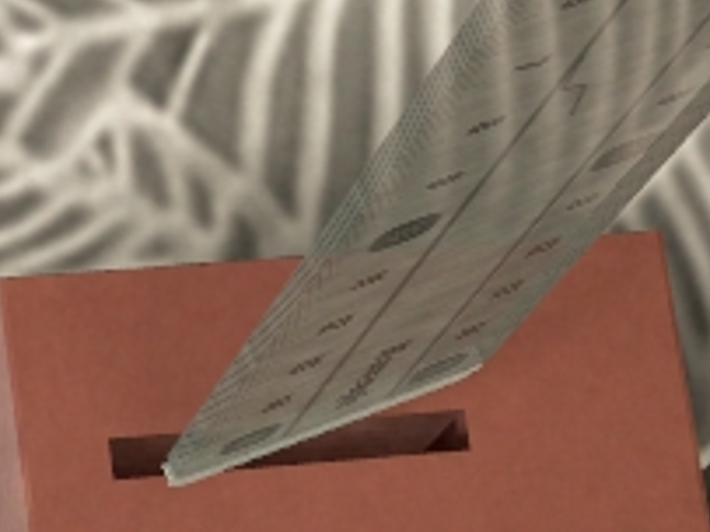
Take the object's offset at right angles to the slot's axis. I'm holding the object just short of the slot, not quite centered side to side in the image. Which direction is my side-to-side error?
Rightward.
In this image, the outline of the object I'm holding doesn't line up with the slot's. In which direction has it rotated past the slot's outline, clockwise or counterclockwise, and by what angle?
Counterclockwise, 15.9°.
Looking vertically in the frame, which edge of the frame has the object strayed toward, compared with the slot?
The top edge
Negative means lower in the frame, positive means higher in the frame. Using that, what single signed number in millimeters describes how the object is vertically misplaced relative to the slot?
+1.2 mm
